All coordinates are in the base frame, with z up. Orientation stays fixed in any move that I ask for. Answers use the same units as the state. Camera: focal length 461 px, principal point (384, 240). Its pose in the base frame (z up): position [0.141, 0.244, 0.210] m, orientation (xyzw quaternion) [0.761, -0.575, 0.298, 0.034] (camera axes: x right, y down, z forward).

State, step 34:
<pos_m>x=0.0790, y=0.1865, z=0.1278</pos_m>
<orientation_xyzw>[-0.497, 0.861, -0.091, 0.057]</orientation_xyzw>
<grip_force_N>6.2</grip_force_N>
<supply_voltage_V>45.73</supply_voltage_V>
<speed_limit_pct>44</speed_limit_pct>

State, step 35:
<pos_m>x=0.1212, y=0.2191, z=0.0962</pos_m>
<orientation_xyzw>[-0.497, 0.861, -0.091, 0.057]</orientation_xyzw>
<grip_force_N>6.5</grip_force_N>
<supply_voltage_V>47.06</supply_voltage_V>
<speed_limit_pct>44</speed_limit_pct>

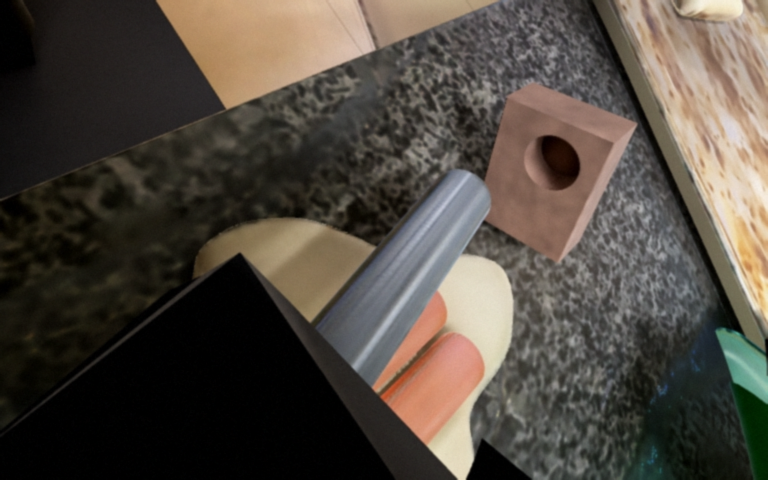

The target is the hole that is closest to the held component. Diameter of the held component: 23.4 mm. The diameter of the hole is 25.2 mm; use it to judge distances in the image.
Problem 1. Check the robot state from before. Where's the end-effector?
x=0.1212, y=0.2191, z=0.0962
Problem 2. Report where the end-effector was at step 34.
x=0.0790, y=0.1865, z=0.1278
